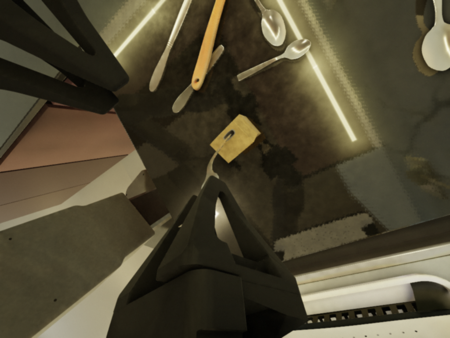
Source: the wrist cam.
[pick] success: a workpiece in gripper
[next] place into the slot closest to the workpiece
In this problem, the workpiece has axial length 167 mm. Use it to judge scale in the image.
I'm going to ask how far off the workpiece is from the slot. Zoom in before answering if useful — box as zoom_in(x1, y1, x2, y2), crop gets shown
zoom_in(180, 90, 280, 190)
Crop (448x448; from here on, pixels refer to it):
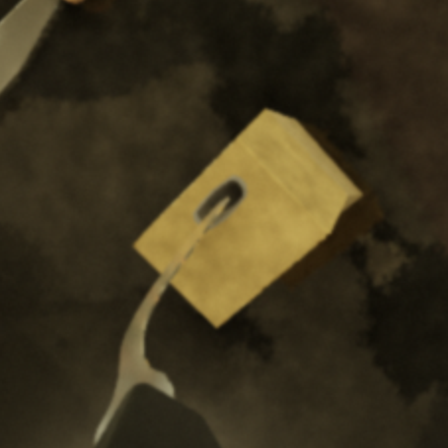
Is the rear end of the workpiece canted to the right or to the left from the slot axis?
Right
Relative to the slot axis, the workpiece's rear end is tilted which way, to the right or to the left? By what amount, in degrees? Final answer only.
Right, 7.1°
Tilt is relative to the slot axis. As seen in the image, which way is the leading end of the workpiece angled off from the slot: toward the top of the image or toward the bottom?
bottom
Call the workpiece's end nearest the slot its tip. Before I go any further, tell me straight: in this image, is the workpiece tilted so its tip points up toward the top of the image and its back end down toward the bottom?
No
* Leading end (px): [219, 205]
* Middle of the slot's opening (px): [220, 203]
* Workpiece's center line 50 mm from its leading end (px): [186, 261]
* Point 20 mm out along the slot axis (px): [200, 227]
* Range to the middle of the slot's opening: 25.9 cm
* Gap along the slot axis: 1.2 mm
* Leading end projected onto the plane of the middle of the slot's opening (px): [220, 204]
